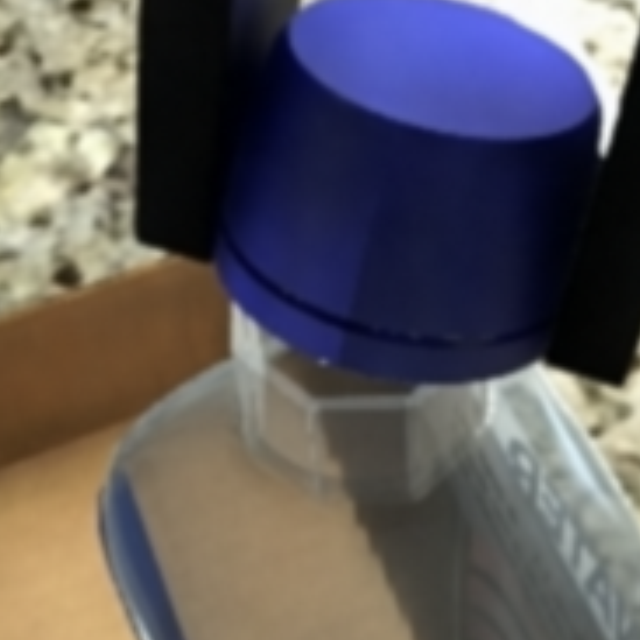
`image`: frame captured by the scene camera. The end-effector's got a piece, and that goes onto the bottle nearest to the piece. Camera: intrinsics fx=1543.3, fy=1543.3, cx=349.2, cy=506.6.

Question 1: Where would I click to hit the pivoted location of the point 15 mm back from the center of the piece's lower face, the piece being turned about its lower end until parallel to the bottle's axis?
(386, 167)

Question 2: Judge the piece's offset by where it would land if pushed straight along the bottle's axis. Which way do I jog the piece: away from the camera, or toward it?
away

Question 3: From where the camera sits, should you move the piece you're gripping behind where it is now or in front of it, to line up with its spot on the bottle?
Behind

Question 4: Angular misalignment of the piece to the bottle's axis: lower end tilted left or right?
Left

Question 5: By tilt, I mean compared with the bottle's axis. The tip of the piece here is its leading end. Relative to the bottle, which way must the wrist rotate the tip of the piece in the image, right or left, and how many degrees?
Right, 14 degrees

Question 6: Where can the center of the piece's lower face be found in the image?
(390, 284)

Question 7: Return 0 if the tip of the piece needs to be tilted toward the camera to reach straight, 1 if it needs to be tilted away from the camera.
1

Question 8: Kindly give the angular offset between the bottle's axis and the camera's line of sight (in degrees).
38

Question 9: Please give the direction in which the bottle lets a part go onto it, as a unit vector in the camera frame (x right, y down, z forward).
[0.05, 0.50, 0.86]

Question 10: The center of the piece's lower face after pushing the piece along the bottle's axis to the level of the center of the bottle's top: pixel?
(392, 342)

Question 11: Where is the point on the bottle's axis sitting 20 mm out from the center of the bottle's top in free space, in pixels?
(349, 155)

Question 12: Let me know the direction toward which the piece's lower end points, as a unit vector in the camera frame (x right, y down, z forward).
[-0.19, 0.74, 0.65]

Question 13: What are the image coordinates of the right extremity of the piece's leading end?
(563, 310)

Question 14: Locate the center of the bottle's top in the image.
(359, 302)
